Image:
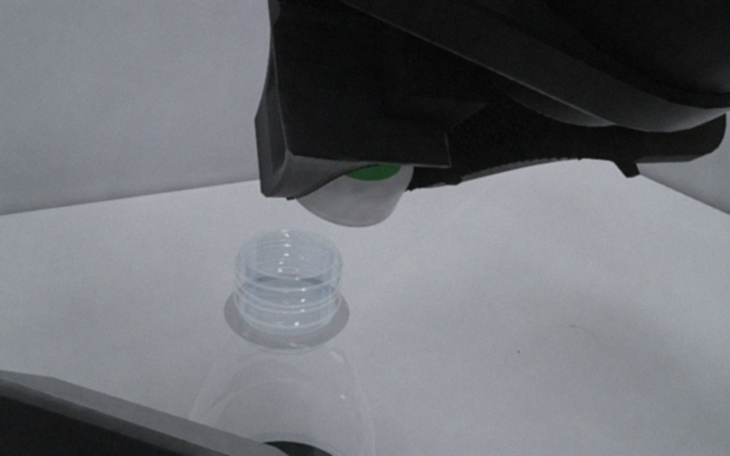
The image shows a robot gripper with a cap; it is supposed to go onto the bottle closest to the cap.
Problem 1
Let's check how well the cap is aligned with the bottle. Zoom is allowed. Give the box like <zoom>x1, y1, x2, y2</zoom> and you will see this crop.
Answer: <zoom>230, 50, 510, 330</zoom>
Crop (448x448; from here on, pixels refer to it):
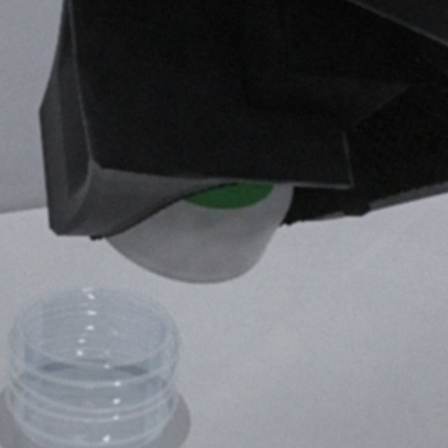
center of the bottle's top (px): (96, 321)
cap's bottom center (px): (177, 208)
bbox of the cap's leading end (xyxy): [82, 139, 267, 284]
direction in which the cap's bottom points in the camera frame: [-0.35, 0.62, 0.70]
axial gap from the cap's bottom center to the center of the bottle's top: 14.8 mm
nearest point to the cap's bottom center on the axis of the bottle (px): (99, 235)
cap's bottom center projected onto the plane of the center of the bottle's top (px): (170, 289)
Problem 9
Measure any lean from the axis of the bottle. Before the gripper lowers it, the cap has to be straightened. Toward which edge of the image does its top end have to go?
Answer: Left
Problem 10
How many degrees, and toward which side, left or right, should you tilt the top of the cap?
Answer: 15 degrees, left
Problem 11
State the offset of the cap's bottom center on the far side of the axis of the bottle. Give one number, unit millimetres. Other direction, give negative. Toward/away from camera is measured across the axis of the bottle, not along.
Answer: 12.2
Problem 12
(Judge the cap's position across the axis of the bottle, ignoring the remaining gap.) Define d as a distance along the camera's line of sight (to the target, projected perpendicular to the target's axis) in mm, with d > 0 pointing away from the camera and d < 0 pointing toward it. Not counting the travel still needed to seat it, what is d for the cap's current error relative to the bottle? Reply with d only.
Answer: 12.2
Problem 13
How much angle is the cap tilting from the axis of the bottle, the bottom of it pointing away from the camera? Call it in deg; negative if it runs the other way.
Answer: 20
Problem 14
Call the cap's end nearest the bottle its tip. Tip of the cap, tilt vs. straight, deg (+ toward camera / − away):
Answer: -20°
